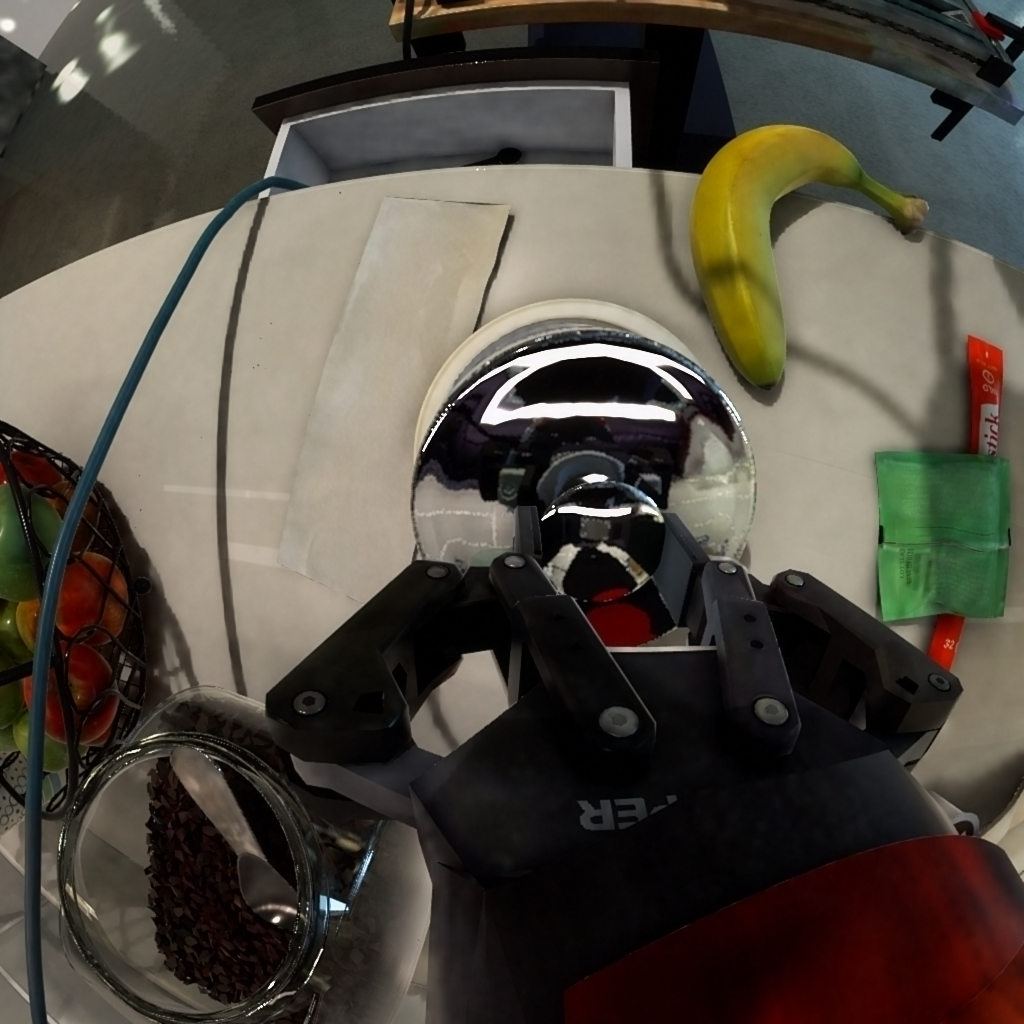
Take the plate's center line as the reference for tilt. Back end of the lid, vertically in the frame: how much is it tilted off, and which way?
21°, down
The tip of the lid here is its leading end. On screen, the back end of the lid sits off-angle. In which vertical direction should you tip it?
Up
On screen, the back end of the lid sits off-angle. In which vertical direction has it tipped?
Down
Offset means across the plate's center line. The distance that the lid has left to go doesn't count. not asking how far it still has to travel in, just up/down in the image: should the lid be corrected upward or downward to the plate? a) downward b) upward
b
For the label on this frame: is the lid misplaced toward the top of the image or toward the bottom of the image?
Bottom
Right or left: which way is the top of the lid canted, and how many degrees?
Right, 8 degrees
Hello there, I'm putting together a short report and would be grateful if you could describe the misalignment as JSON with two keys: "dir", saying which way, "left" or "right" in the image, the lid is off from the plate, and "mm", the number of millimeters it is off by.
{"dir": "right", "mm": 6.0}
